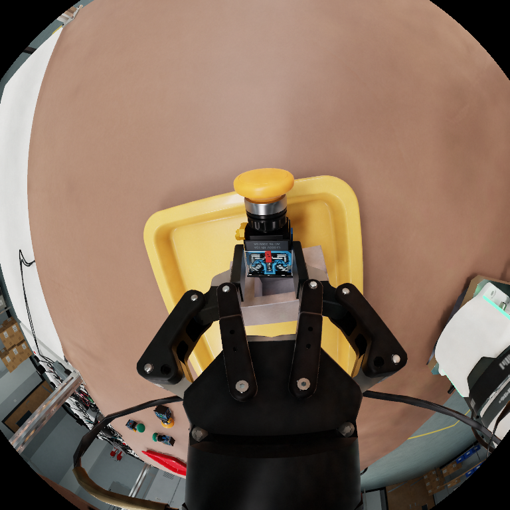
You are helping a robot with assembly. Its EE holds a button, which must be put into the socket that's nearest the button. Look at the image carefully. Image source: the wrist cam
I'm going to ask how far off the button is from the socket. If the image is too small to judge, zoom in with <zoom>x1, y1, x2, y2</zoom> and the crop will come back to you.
<zoom>170, 120, 380, 330</zoom>
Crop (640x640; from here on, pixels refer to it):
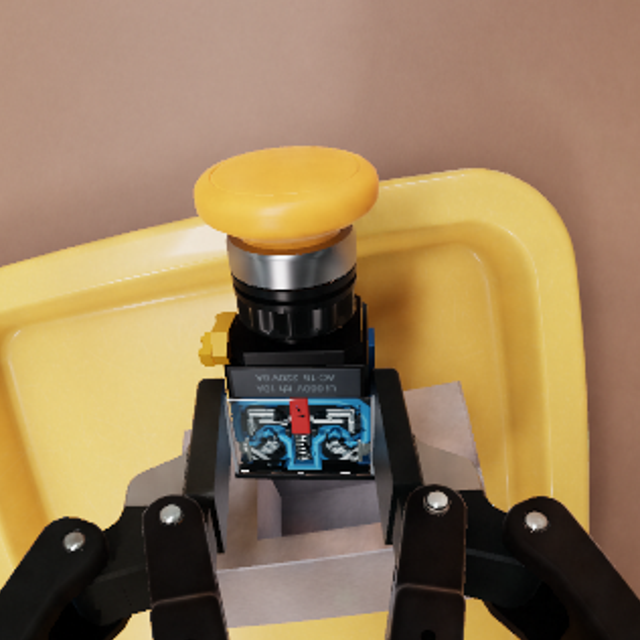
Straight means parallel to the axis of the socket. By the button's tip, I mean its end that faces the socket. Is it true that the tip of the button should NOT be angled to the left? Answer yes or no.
yes
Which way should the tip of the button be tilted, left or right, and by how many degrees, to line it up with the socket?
Right, 13 degrees
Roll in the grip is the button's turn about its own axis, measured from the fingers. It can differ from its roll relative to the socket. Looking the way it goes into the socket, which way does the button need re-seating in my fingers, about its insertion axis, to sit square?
Counterclockwise
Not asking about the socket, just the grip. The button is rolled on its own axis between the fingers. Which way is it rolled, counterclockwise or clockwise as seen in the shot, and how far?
Clockwise, 7°
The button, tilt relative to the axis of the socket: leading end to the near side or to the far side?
Near side
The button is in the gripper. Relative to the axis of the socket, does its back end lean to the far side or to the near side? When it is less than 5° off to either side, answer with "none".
Far side
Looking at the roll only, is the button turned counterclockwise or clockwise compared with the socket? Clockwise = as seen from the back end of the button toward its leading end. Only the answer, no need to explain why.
Clockwise
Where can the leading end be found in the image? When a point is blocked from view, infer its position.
[308, 443]
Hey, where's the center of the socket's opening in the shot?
[319, 486]
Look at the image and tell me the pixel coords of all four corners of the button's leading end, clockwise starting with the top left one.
[250, 410], [374, 410], [374, 481], [235, 479]
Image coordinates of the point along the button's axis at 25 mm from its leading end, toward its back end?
[302, 369]
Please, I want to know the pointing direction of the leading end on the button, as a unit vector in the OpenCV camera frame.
[0.11, 0.76, 0.64]
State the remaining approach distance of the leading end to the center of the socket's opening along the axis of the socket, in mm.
22 mm
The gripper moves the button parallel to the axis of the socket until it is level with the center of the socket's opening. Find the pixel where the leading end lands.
[325, 485]
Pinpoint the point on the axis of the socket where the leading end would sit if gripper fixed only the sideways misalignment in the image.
[302, 444]
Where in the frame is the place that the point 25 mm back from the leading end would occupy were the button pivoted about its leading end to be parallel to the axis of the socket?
[284, 385]
